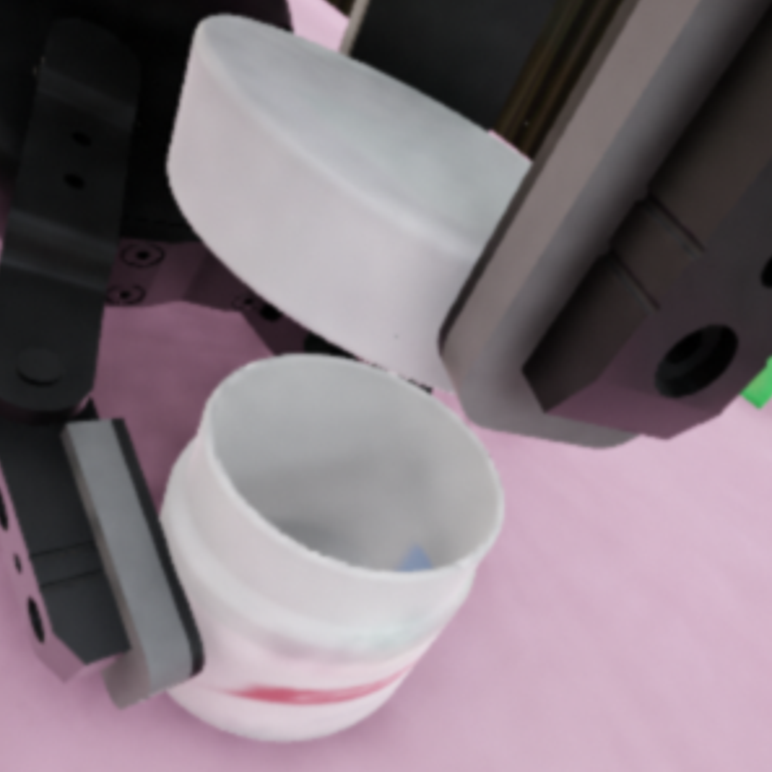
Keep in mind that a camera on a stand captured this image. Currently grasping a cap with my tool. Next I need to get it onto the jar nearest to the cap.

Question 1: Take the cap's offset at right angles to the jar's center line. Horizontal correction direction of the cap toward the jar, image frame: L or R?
R

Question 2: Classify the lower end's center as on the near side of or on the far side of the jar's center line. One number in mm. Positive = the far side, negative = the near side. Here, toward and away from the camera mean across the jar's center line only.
1.2

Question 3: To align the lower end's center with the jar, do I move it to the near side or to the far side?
near side

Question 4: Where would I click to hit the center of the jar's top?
x=374, y=450

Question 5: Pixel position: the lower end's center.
x=421, y=264

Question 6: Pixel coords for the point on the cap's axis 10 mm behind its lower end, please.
x=456, y=190

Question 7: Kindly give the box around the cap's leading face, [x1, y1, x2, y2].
[165, 135, 601, 416]

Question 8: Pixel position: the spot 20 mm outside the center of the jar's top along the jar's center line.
x=427, y=347

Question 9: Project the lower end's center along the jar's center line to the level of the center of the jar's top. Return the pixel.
x=344, y=430
